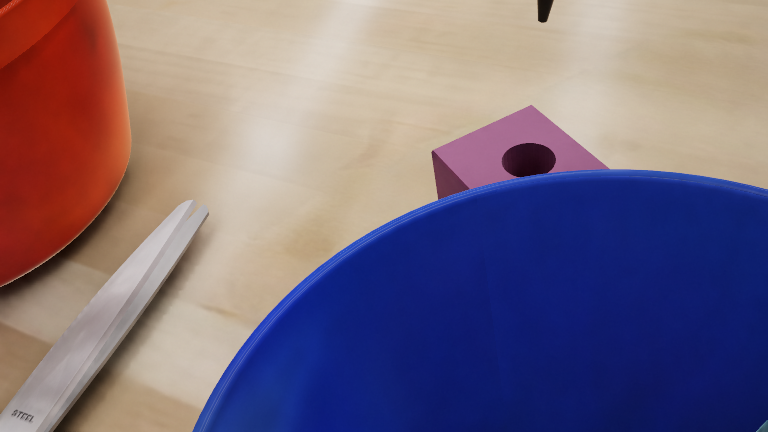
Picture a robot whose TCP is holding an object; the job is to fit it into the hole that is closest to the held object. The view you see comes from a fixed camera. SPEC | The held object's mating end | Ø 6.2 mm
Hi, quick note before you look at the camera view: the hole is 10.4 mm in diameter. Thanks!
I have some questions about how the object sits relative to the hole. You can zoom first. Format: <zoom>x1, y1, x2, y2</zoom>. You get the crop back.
<zoom>450, 0, 740, 290</zoom>
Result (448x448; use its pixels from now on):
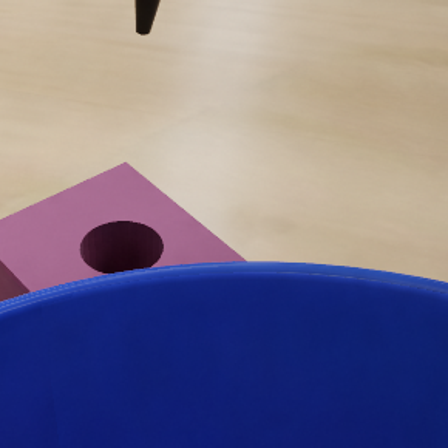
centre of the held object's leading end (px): x=143, y=30
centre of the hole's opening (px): x=121, y=247
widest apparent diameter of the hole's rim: 84 px
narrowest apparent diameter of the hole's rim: 54 px
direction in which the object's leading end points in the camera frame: [0.04, 0.66, 0.75]
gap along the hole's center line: 31 mm
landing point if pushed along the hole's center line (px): x=145, y=247

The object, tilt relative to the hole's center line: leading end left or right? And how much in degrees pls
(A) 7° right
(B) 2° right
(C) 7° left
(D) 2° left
C

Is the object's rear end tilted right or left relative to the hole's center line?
right

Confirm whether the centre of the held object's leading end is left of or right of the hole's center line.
right

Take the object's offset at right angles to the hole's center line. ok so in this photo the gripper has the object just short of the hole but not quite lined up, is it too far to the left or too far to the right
too far to the right

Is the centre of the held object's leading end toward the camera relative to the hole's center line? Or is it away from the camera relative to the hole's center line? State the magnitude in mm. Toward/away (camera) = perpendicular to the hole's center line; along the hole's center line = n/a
0 mm
